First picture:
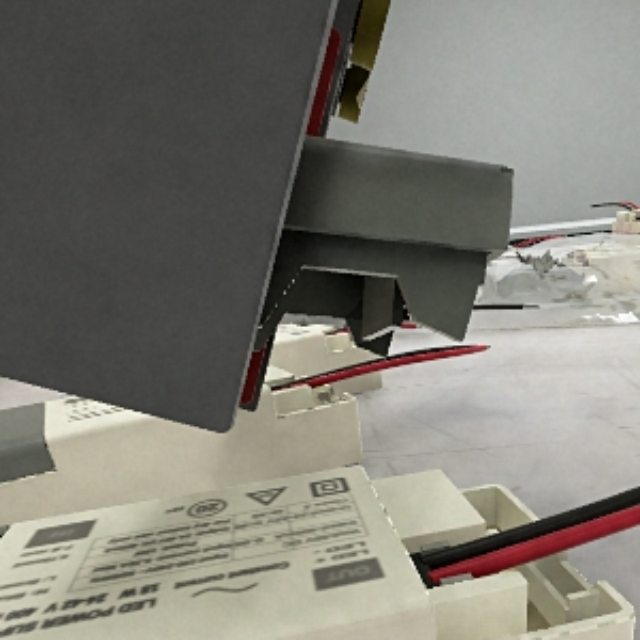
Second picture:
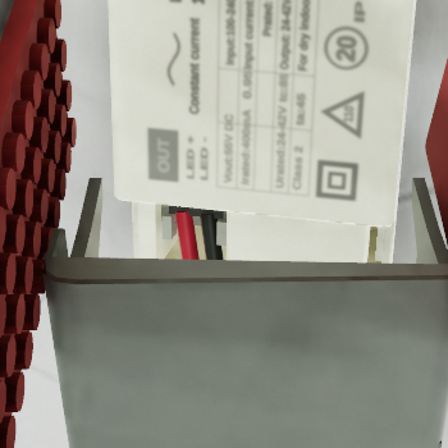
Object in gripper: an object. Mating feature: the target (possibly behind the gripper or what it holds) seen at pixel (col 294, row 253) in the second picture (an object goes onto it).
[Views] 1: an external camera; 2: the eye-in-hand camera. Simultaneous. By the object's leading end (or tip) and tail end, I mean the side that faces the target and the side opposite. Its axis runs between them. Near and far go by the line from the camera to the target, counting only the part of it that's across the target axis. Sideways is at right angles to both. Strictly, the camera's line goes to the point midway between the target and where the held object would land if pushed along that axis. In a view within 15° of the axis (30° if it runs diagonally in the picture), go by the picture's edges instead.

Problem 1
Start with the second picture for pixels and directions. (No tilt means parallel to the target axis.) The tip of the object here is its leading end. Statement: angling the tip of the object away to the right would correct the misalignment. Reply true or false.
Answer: true
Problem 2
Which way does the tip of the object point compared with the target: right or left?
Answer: Left
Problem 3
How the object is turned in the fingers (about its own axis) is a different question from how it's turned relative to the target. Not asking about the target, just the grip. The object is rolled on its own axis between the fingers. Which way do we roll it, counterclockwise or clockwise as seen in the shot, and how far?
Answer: Clockwise, 2.0°
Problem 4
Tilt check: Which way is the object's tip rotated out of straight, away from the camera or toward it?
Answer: The tip is rotated 7.2° toward the camera.
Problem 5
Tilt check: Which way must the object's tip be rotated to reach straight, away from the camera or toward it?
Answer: The tip must be rotated 7.2° away from the camera.
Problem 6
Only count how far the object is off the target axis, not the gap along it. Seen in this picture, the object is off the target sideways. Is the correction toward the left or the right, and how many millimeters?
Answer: Toward the right, 4.0 mm
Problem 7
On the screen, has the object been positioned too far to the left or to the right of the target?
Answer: It has been positioned too far to the left.
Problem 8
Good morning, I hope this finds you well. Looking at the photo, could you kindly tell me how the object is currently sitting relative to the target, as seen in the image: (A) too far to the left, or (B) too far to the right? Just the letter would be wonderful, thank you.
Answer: A
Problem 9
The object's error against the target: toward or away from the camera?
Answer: Toward
